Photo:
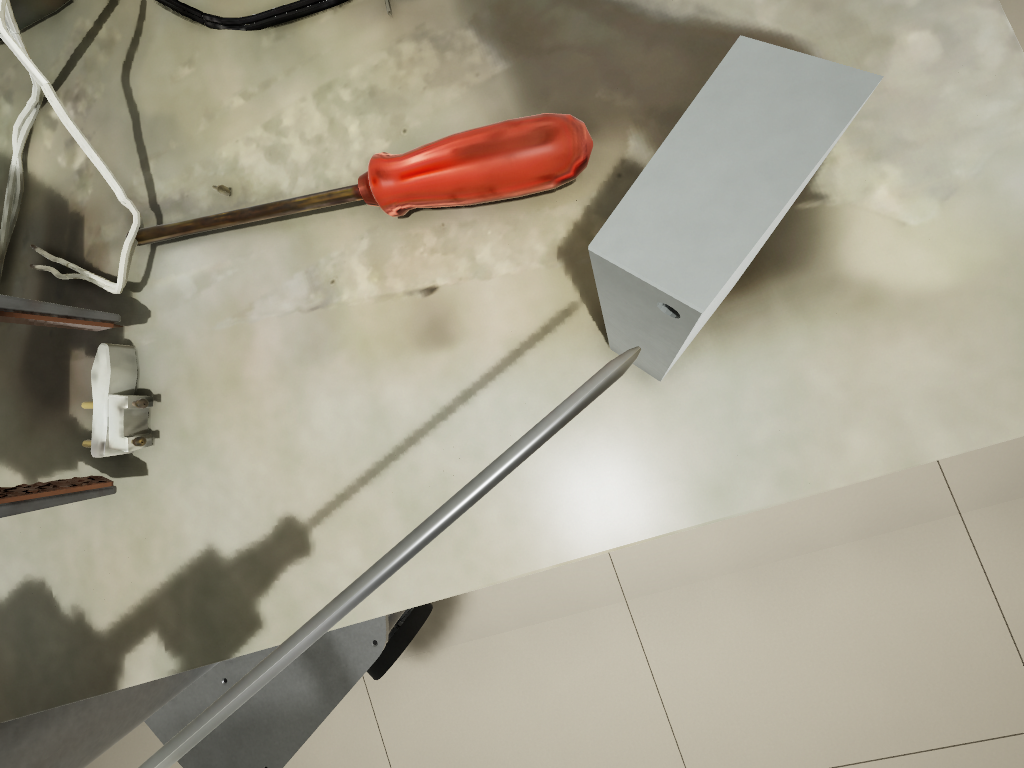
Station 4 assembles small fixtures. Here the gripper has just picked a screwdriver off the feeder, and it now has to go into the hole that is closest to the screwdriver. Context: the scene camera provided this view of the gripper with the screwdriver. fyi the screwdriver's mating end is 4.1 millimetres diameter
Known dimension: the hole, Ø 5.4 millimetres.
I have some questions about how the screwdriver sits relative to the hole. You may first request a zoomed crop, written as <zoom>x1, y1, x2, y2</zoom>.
<zoom>510, 280, 730, 500</zoom>
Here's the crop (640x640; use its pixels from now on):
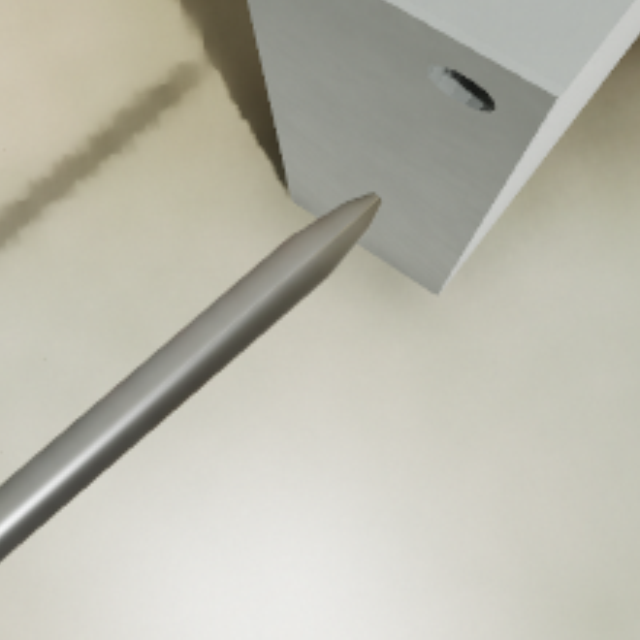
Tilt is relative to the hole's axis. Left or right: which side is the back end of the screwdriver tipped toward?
Left
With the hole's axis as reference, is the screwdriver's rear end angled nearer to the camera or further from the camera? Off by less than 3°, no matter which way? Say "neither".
Nearer
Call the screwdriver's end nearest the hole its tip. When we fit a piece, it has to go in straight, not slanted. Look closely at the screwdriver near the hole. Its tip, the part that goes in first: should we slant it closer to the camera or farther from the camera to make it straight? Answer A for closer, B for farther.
A
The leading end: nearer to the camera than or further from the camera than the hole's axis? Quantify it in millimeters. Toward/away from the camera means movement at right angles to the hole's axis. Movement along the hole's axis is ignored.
0.0 mm
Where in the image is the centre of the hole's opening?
(460, 88)
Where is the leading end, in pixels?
(377, 197)
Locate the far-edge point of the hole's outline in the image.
(453, 98)
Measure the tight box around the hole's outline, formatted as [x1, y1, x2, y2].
[426, 65, 495, 112]
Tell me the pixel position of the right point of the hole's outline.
(495, 110)
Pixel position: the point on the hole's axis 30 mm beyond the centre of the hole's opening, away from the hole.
(200, 433)
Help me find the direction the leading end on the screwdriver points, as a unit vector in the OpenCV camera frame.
[0.76, -0.65, 0.01]
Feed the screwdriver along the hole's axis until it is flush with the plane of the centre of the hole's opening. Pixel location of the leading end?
(459, 88)
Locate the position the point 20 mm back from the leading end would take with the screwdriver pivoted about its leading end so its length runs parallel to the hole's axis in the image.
(205, 425)
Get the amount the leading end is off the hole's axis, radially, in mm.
0.1
